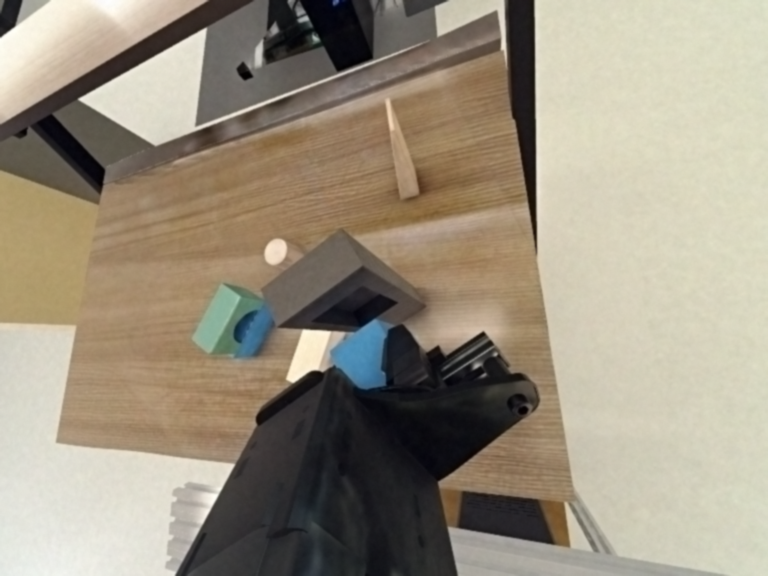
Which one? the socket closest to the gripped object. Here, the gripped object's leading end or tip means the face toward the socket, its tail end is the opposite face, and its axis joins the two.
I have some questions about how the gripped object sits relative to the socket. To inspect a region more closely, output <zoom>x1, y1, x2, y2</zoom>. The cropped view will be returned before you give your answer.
<zoom>260, 220, 460, 420</zoom>
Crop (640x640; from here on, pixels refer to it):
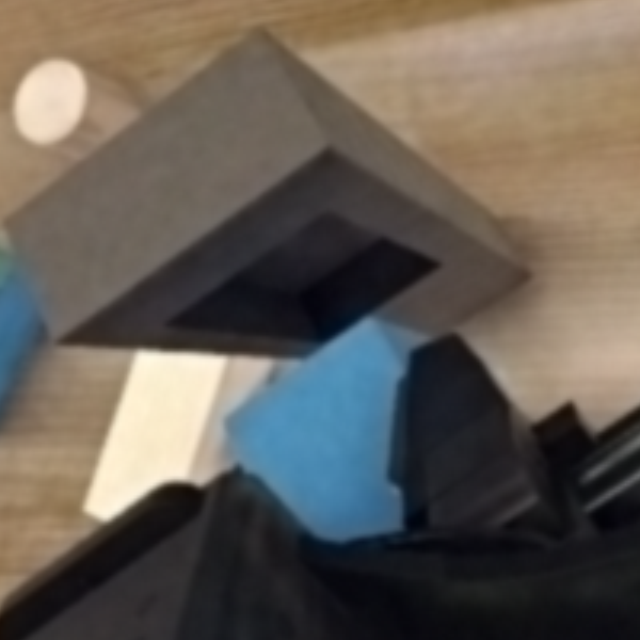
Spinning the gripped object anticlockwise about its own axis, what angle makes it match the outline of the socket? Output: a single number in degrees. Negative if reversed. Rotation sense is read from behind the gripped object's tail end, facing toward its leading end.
0
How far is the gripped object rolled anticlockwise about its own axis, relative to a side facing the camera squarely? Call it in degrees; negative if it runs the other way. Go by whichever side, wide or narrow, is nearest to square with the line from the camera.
18
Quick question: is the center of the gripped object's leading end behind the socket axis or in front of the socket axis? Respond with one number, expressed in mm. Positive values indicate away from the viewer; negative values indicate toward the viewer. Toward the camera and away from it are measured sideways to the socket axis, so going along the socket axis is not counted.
0
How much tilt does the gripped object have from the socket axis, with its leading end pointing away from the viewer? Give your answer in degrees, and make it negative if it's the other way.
5
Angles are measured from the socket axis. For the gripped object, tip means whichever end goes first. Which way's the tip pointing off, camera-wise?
Away from the camera.
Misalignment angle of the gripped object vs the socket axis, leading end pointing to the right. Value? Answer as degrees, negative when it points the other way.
0
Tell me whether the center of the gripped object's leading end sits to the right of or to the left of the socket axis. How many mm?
Left, 1 mm
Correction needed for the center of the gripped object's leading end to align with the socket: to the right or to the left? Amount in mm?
Right, 1 mm
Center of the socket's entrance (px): (325, 290)
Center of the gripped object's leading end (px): (372, 381)
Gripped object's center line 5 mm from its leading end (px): (385, 405)
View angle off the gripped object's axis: 75°
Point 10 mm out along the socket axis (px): (350, 335)
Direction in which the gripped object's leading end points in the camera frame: [-0.48, -0.78, 0.40]
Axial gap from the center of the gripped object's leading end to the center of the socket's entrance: 19 mm
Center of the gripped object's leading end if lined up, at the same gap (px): (375, 379)
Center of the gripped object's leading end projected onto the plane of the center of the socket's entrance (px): (322, 291)
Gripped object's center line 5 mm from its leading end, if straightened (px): (385, 405)
